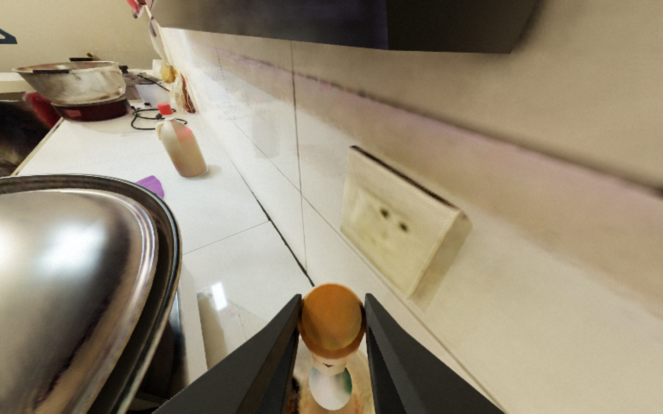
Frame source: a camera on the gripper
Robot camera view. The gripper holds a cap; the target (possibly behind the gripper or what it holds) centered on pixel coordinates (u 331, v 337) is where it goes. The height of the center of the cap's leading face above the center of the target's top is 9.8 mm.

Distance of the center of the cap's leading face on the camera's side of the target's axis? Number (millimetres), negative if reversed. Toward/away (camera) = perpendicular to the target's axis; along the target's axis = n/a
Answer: -1.7
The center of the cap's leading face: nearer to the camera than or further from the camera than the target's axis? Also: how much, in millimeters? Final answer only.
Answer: 1.7 mm further
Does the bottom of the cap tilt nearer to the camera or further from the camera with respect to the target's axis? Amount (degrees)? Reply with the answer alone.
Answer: 6.2 degrees further
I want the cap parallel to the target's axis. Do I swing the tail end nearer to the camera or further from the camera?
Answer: Further
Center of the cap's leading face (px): (332, 328)
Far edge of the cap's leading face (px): (336, 298)
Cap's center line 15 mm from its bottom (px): (333, 321)
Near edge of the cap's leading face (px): (328, 365)
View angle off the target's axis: 16.6 degrees
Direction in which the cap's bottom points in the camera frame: [-0.03, 0.69, 0.73]
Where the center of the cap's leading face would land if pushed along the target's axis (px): (332, 334)
